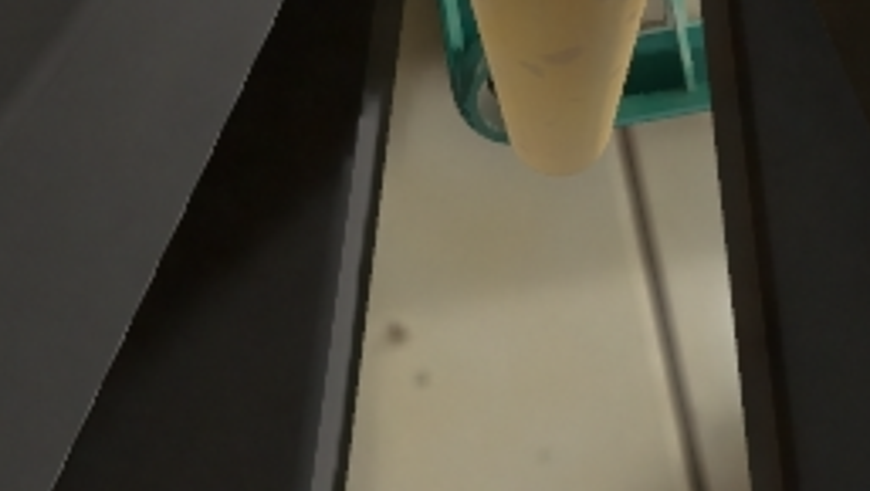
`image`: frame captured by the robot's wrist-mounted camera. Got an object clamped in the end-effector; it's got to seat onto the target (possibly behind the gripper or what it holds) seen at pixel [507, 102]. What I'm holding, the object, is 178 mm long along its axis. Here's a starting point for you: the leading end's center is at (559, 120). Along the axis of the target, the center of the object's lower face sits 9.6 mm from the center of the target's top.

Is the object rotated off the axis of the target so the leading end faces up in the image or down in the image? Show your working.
Leading end at (559, 120)
50 mm back along its center line: (558, 63)
If it were straight, that would be at (556, 206)
The difference has a component of 136.4 px up in the image
At about 7.33 px/mm, that's 136.4 / 7.33 = 18.6 mm
Its rear end leans asin(18.6 / 50) = 22° that way, so its leading end points down in the image
Final answer: down
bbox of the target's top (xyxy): [468, 61, 547, 143]
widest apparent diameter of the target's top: 83 px
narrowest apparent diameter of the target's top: 79 px
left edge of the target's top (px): (467, 101)
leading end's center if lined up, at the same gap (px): (504, 113)
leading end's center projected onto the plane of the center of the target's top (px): (559, 108)
